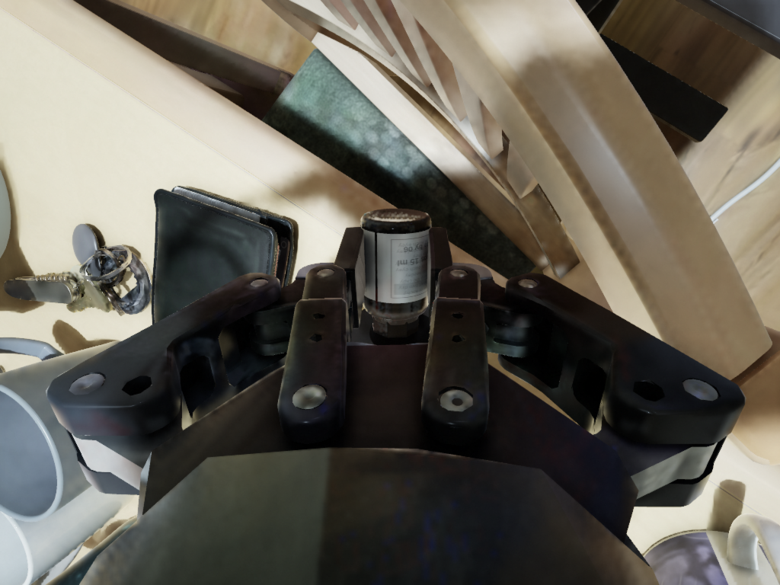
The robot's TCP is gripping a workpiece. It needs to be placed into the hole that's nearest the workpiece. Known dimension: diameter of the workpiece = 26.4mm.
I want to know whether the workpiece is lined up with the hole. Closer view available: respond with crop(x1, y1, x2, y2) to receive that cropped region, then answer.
crop(300, 180, 510, 390)
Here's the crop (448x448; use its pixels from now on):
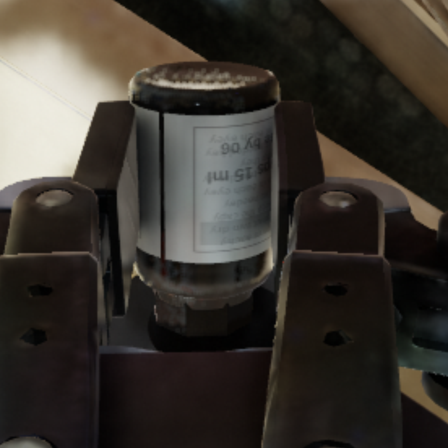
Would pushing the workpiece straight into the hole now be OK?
No. Swing the workpiece's tail end 4° to the left and 12° nearer to the camera, pivoting on its leading end. Shift the workpiece 3.1 mm to the right. Then guide it straight in.
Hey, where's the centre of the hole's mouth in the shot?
[219, 322]
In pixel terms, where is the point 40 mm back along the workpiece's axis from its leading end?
[203, 108]
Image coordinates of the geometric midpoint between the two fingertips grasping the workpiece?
[205, 150]
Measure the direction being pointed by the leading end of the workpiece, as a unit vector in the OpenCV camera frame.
[0.00, 0.93, 0.38]
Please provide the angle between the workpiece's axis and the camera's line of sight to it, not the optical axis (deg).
64°
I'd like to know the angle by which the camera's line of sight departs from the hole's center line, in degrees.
51°
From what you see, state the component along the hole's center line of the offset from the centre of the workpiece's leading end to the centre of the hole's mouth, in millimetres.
2.4 mm
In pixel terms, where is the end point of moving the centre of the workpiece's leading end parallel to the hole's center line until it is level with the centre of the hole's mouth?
[203, 323]
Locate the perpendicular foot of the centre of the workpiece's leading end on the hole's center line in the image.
[219, 312]
